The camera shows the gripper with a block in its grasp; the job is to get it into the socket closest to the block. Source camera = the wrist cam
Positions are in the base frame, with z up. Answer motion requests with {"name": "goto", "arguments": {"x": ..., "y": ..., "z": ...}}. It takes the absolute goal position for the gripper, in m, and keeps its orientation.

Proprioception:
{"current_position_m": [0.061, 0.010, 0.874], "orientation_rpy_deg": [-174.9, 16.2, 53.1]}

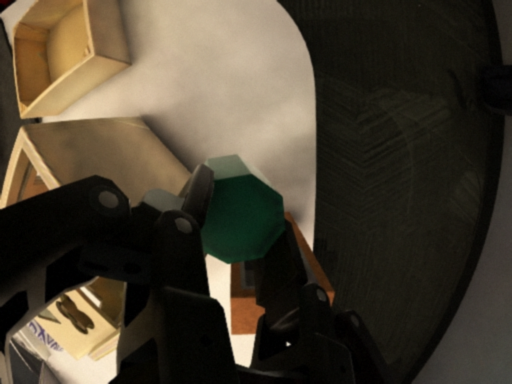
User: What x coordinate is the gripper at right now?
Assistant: 0.061

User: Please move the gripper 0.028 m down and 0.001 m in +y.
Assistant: {"name": "goto", "arguments": {"x": 0.061, "y": 0.011, "z": 0.846}}
